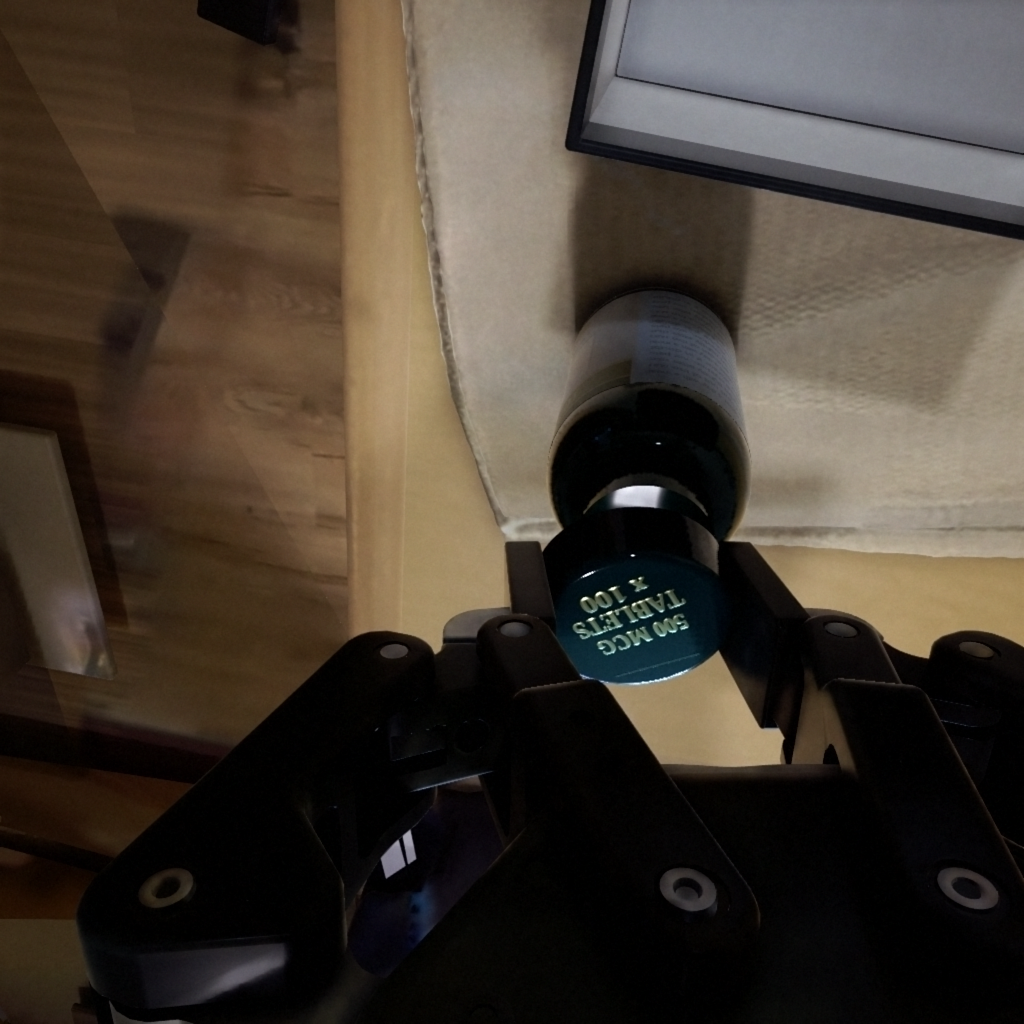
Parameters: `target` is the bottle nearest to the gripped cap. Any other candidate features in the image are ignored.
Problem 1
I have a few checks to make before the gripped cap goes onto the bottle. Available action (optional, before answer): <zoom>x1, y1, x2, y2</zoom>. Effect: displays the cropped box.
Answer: <zoom>480, 420, 830, 770</zoom>
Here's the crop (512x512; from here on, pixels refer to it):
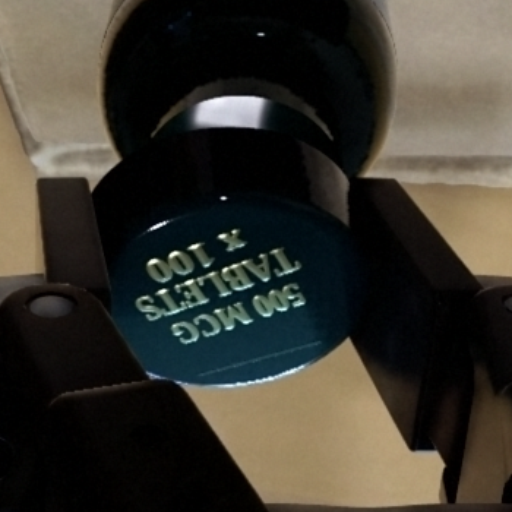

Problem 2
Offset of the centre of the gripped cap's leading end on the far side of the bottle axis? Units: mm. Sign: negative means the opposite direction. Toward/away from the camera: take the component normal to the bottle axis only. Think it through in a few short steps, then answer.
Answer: Leading end at (217, 228), bottle at (240, 182)
Gap along the axis ≈ 10.3 mm
Pushed straight on, it lands at (219, 186)
Its miss has a component of 5.5 px away from the camera
Scale that way ≈ 5.36 px/mm
Offset = 5.5 / 5.36 = 1.0 mm
Answer: 1.0

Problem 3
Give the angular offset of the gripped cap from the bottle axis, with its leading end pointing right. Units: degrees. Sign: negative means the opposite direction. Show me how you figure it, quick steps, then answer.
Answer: Leading end at (217, 228)
10 mm back along its center line: (224, 280)
If it were straight, that would be at (214, 273)
The difference has a component of 10.5 px right
At about 7.35 px/mm, that's 10.5 / 7.35 = 1.4 mm
Its back end leans asin(1.4 / 10) = 8° that way, so its leading end points left
Answer: -8

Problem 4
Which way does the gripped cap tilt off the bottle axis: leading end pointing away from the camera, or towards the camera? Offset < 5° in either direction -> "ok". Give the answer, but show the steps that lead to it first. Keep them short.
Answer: Leading end at (217, 228)
10 mm back along its center line: (224, 280)
If it were straight, that would be at (214, 273)
The difference has a component of 7.0 px away from the camera
At about 5.56 px/mm, that's 7.0 / 5.56 = 1.3 mm
Its back end leans asin(1.3 / 10) = 7° that way, so its leading end points towards the camera
Answer: Towards

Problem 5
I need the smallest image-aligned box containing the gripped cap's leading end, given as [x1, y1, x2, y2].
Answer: [79, 124, 356, 318]

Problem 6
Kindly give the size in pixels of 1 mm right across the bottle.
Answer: 6.7

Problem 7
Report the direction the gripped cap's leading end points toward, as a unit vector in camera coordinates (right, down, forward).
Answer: [0.01, -0.65, 0.76]

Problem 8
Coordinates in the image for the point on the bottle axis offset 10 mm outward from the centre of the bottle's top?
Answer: (239, 222)
